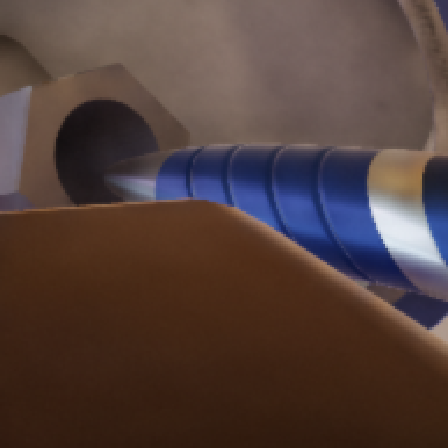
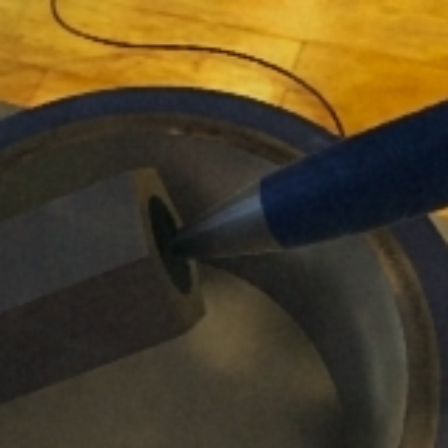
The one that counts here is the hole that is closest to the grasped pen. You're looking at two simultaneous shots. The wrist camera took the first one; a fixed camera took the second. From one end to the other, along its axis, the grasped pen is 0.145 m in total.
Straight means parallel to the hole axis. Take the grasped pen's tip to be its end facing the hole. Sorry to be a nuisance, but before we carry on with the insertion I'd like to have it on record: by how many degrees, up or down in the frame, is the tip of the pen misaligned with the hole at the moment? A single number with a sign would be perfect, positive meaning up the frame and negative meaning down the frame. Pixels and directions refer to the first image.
+13°
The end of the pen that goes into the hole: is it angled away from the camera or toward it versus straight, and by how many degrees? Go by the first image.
Away from the camera, 5°
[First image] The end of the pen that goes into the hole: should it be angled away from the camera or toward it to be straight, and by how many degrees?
Toward the camera, 5°
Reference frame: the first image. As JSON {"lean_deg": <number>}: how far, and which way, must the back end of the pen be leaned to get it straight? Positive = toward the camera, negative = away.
{"lean_deg": -5}
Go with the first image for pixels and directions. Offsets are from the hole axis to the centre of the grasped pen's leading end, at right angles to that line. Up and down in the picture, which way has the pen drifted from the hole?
Down
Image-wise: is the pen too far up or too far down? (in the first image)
Too far down
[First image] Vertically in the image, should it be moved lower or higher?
Higher
